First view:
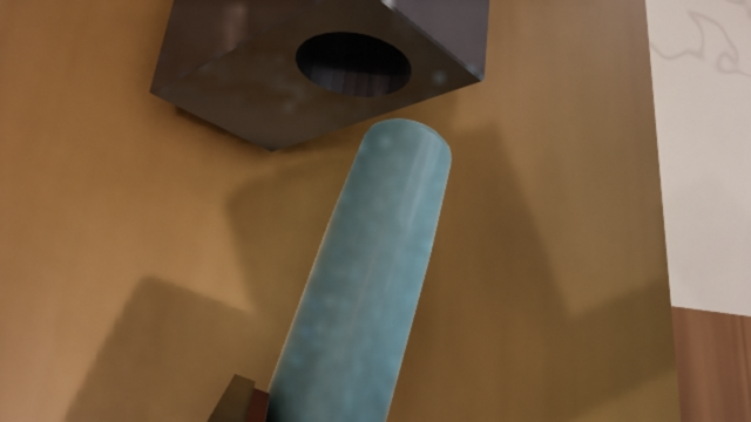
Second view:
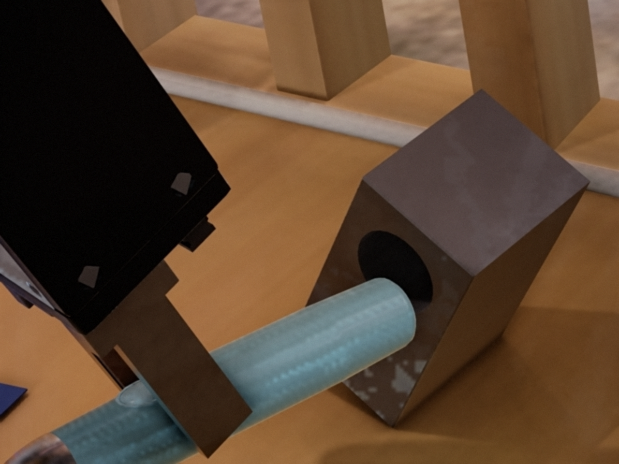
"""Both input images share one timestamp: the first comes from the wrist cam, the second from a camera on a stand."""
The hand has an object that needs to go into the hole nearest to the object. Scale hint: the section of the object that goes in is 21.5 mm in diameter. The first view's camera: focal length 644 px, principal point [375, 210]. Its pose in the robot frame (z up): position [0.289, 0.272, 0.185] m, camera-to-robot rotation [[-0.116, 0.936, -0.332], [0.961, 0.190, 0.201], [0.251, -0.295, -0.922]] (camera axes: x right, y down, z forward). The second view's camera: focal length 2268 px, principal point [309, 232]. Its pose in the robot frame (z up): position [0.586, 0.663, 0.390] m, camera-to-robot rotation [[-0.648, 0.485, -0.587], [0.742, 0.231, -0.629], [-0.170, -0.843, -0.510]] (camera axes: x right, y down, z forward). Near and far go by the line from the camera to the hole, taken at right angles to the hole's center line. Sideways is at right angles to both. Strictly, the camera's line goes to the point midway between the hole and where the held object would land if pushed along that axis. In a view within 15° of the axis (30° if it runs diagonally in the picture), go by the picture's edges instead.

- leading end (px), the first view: [410, 140]
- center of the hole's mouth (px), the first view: [353, 67]
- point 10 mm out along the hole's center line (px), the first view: [347, 106]
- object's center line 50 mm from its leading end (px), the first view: [341, 357]
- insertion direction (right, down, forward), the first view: [0.12, -0.94, 0.33]
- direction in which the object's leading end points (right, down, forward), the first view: [0.28, -0.85, 0.44]
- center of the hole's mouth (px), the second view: [394, 272]
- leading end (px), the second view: [397, 308]
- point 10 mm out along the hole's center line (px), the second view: [371, 290]
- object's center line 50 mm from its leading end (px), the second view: [246, 381]
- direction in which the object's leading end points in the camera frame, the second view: [0.79, -0.36, 0.50]
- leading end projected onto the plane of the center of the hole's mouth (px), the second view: [434, 278]
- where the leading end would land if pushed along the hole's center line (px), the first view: [417, 77]

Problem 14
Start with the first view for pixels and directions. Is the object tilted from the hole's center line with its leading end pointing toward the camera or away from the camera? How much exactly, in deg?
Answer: away, 7°

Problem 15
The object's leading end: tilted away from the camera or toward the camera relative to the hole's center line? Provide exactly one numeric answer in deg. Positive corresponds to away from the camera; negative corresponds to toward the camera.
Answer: 7

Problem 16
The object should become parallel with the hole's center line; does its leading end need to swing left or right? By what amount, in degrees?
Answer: left, 10°

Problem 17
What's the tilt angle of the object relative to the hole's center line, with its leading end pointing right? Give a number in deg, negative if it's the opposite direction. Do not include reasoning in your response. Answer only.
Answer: 10
